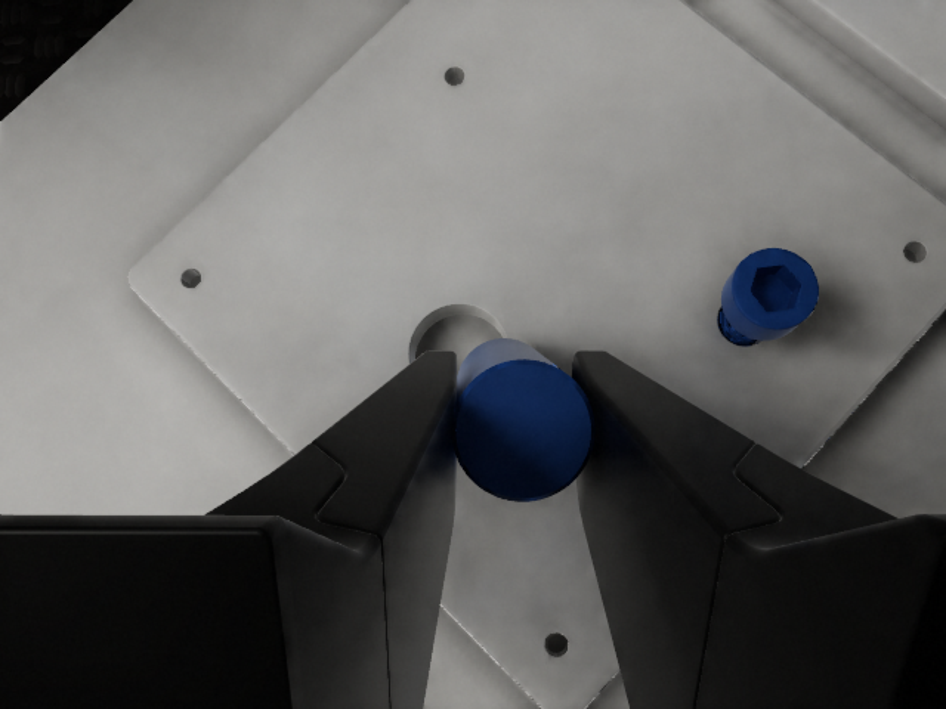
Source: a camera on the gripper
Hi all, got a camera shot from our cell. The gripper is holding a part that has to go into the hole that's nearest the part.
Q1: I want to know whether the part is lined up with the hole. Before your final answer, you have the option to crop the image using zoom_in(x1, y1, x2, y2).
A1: zoom_in(360, 150, 720, 510)
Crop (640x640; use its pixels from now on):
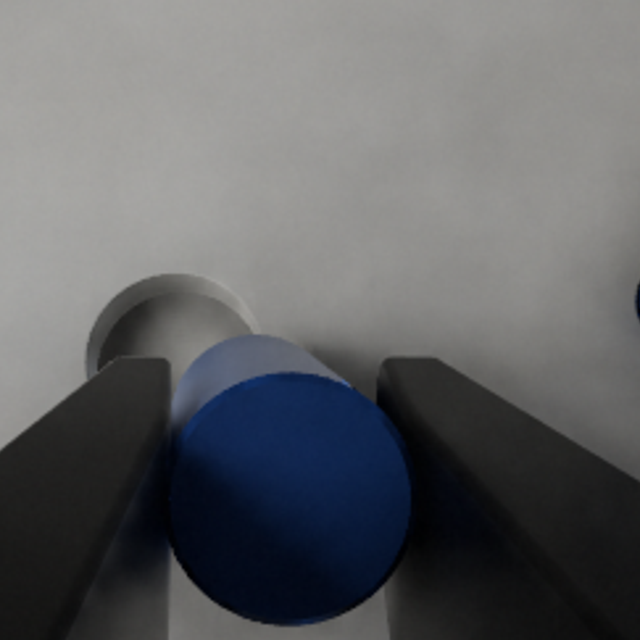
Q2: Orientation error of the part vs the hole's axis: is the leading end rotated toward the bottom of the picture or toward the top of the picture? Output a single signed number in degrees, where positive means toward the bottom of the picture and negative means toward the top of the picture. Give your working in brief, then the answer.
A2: Leading end at (255,418)
30 mm back along its center line: (272,460)
If it were straight, that would be at (241,352)
The difference has a component of 106.0 px toward the bottom of the picture
At about 13.15 px/mm, that's 106.0 / 13.15 = 8.1 mm
Its top leans asin(8.1 / 30) = 16° that way, so its leading end points toward the top of the picture
Answer: -16
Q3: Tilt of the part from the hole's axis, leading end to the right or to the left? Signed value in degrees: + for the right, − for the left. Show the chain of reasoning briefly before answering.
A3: Leading end at (255,418)
30 mm back along its center line: (272,460)
If it were straight, that would be at (241,352)
The difference has a component of 30.3 px to the right
At about 13.35 px/mm, that's 30.3 / 13.35 = 2.3 mm
Its top leans asin(2.3 / 30) = 4° that way, so its leading end points to the left
Answer: -4
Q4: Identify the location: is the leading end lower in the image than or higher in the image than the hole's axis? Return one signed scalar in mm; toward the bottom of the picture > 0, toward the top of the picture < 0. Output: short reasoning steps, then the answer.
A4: Leading end at (255,418), hole at (173,358)
Gap along the axis ≈ 3.5 mm
Pushed straight in, it lands at (256,424)
Its miss has a component of 67.1 px toward the bottom of the picture
Scale that way ≈ 10.09 px/mm
Offset = 67.1 / 10.09 = 6.7 mm
Answer: 6.7
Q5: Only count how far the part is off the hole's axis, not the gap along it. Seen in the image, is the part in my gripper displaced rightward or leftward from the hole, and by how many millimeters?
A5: Rightward, 8.0 mm
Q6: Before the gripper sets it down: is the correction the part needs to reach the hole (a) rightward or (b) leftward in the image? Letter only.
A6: b
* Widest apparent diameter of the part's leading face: 169 px
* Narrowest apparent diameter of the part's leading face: 167 px
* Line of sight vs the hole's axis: 13°
